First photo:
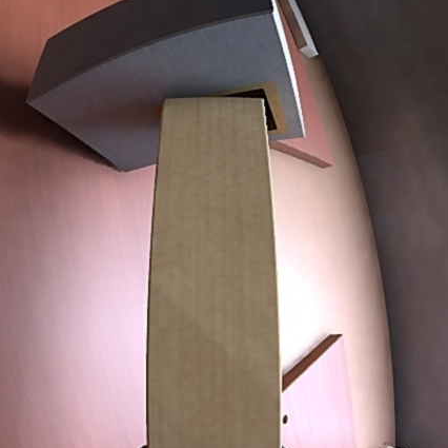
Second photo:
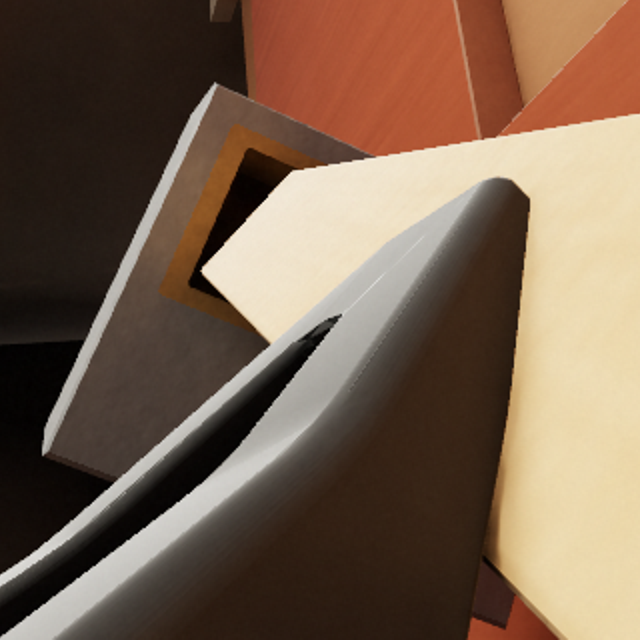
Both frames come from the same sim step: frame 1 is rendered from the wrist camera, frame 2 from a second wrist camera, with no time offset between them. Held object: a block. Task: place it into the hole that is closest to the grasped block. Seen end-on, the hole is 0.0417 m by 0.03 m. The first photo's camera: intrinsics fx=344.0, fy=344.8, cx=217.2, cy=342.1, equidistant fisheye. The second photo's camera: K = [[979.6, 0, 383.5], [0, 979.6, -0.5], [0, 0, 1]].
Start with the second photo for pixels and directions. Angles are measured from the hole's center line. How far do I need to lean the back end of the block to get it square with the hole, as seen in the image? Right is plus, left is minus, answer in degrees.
3.2°

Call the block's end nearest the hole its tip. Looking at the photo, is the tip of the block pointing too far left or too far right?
It's pointing too far right.

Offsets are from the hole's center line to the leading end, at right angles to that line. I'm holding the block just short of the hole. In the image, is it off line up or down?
down

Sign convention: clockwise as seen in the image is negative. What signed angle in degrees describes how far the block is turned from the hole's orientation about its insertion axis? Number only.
-19.5

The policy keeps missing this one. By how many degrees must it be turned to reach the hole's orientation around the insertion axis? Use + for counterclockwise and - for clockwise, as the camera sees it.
19.5°

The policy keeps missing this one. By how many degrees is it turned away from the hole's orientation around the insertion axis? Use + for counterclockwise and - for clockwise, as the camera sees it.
-19.5°

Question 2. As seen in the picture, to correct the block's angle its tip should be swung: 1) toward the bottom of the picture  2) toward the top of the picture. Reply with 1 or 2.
1
